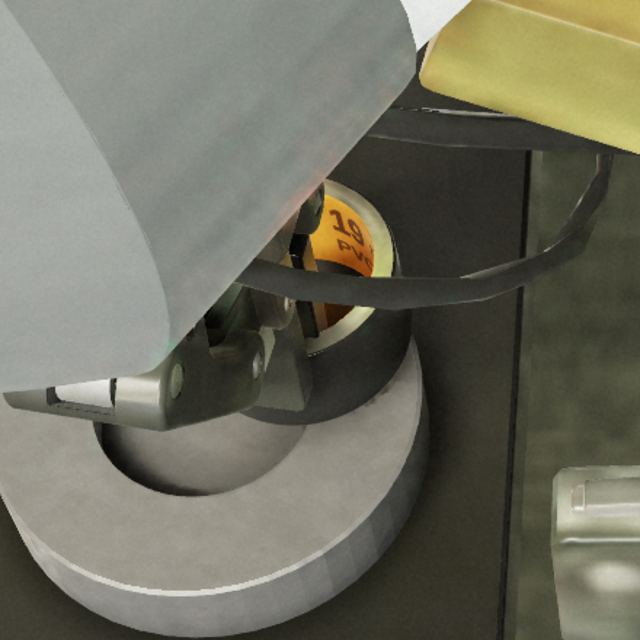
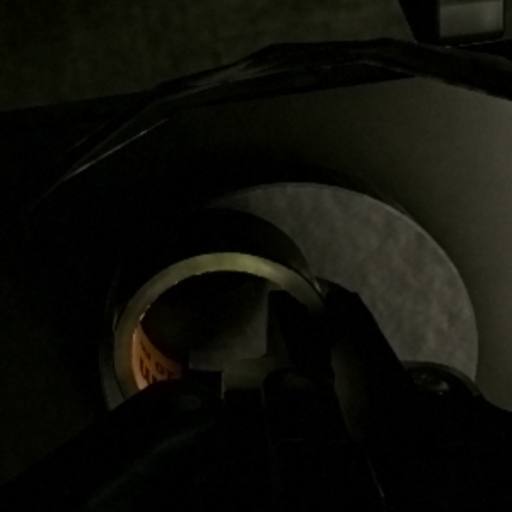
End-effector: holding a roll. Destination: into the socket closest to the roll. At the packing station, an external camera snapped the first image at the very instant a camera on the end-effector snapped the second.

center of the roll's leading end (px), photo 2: [214, 300]
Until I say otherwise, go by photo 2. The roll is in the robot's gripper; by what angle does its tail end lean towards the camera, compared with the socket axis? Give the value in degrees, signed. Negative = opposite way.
-1
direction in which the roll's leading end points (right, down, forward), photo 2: [0.04, -0.28, 0.96]
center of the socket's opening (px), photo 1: [201, 396]
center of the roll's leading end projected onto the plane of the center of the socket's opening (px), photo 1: [303, 336]
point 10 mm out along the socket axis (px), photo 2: [292, 385]
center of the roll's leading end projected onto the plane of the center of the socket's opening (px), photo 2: [214, 297]
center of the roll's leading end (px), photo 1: [302, 332]
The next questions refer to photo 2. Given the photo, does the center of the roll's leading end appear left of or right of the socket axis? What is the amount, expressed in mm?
left, 13.6 mm
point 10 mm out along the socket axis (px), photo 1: [193, 371]
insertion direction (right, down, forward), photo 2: [0.03, -0.25, 0.97]
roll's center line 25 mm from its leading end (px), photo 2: [221, 353]
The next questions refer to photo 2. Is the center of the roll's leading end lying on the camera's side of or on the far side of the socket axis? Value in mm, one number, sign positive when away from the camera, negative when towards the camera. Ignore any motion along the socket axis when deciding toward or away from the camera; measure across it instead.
-21.4
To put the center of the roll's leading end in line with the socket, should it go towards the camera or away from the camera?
away
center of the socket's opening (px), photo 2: [286, 364]
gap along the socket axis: 1.5 mm
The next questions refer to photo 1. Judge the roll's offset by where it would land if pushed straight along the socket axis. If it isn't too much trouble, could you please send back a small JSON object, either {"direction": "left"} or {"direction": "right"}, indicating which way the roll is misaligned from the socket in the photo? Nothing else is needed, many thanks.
{"direction": "right"}
